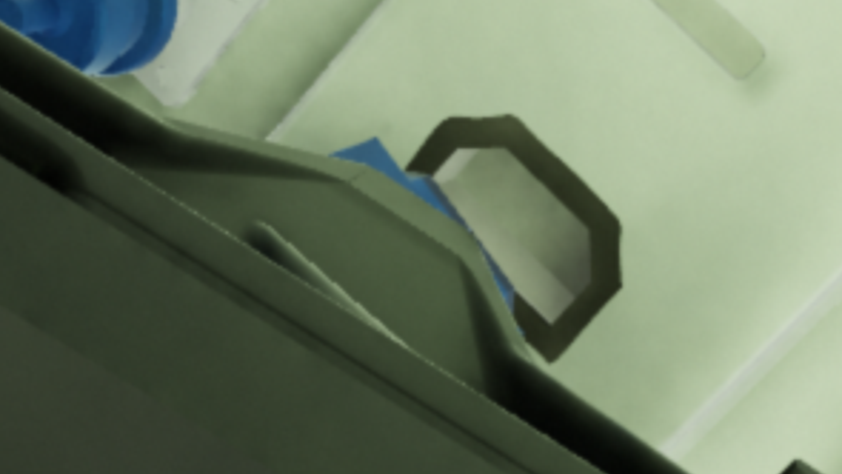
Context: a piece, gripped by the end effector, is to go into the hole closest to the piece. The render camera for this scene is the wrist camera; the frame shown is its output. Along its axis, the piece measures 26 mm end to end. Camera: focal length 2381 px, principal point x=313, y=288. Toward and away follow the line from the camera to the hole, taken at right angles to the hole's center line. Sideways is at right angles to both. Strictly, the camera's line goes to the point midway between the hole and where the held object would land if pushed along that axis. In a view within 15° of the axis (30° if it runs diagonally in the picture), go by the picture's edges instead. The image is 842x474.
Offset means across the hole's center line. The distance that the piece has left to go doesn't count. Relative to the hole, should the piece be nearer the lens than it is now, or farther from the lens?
Nearer

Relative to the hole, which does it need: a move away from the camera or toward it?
toward
